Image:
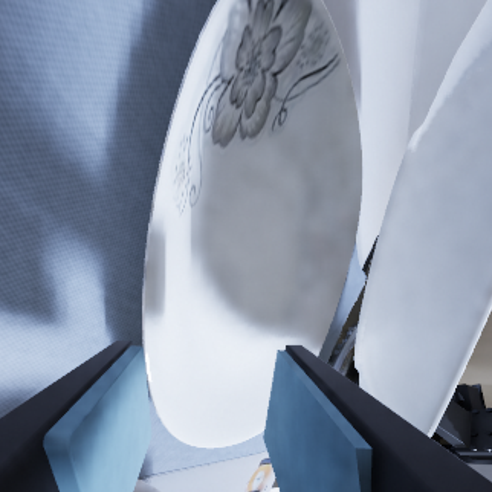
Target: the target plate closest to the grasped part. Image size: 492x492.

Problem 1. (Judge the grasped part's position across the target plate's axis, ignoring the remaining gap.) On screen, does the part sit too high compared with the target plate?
Yes
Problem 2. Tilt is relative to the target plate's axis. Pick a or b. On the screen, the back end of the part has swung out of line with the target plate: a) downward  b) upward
b
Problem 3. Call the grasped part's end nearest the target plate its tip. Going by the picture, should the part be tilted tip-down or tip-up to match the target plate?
tip-up
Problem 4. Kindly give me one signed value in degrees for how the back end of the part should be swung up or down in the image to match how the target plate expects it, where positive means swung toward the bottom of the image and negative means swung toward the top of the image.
+4°
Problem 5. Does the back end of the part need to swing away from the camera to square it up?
No
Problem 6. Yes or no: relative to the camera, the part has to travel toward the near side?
Yes
